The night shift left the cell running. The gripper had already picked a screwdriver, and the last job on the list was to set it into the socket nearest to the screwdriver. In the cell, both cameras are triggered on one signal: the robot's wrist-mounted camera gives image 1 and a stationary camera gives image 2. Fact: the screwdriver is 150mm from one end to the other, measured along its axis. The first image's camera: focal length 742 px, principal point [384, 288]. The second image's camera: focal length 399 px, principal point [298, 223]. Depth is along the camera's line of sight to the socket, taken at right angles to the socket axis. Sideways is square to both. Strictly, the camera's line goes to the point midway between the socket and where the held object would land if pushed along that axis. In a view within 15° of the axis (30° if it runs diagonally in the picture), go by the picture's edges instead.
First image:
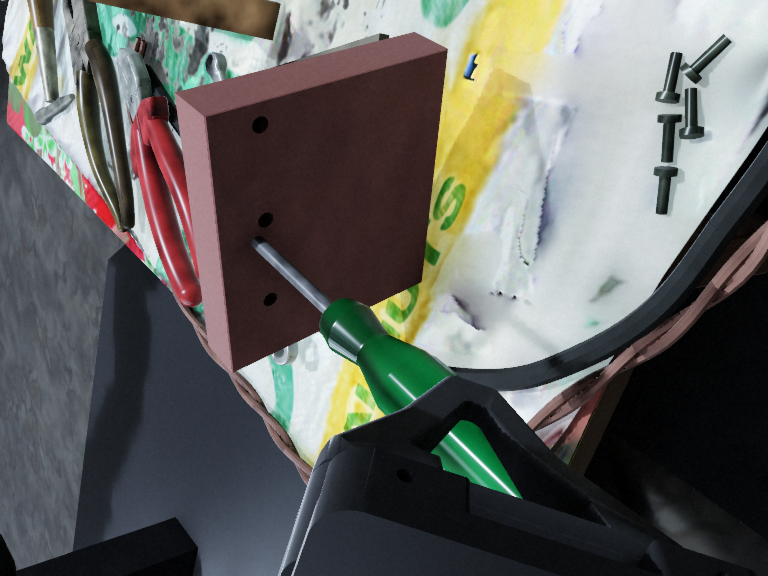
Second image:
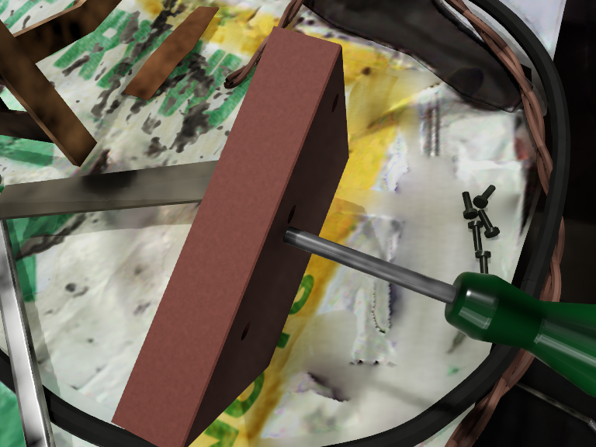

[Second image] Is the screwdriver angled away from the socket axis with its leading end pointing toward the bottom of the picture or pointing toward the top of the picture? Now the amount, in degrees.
1 degree down
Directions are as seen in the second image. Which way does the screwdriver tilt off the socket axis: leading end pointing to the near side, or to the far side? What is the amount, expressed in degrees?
0 degrees
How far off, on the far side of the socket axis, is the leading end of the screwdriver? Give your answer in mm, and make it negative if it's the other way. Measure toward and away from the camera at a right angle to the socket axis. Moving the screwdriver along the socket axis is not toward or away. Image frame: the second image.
-5
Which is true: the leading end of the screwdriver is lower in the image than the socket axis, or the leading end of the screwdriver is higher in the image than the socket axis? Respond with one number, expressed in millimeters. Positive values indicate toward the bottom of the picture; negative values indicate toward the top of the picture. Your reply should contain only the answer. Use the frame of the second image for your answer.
6
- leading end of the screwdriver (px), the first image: [256, 241]
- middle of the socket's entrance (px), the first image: [265, 220]
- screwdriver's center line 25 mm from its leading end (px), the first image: [295, 276]
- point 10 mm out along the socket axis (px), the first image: [280, 233]
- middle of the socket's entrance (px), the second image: [291, 214]
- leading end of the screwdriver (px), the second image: [285, 233]
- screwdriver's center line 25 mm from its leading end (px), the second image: [367, 264]
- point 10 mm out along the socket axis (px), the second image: [322, 225]
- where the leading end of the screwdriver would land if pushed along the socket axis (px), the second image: [280, 232]
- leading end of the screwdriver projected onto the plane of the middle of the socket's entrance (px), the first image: [254, 239]
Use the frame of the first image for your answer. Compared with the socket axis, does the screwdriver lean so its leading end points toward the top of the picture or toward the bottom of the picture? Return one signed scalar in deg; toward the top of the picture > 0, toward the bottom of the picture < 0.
0
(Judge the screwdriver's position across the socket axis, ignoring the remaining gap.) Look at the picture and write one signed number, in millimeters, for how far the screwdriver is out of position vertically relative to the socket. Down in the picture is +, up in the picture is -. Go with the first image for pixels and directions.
+8 mm
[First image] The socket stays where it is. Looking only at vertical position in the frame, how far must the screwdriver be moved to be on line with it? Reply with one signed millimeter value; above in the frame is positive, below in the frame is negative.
+8 mm
